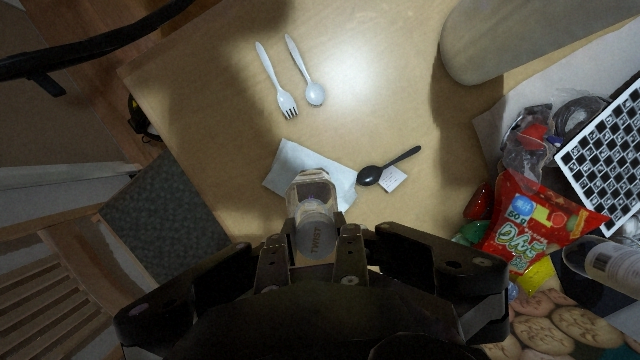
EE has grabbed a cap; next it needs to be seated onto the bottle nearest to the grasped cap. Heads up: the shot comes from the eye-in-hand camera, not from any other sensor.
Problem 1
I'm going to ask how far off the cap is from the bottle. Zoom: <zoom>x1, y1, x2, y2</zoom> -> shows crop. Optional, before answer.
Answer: <zoom>260, 170, 360, 270</zoom>
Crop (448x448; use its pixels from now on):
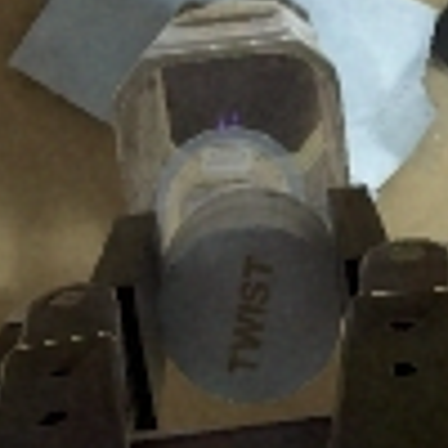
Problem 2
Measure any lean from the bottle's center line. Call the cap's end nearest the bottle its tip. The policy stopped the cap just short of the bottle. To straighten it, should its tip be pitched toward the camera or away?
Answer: Its tip should be pitched toward the camera.
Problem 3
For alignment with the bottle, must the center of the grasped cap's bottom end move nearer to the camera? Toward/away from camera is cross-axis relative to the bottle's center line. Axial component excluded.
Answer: yes
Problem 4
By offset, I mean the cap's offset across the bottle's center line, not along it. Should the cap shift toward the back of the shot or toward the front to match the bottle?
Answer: Toward the front
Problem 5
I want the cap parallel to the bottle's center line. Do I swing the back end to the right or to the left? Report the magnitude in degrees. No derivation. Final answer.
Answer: 0°
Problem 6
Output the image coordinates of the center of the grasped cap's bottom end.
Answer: (252, 274)
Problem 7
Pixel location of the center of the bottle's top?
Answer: (227, 231)
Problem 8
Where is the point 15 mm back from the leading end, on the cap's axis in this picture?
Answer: (252, 302)
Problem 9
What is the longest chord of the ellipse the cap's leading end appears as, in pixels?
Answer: 177
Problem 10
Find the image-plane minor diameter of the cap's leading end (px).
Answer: 171
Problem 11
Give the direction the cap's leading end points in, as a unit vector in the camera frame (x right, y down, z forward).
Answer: [-0.01, -0.07, 1.00]
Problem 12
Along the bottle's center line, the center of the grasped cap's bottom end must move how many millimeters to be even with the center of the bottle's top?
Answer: Hard to tell from this far: roughly 0 to 20 mm. A closer look would settle it.
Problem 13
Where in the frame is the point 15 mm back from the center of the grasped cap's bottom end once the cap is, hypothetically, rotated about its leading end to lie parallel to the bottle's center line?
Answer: (252, 309)
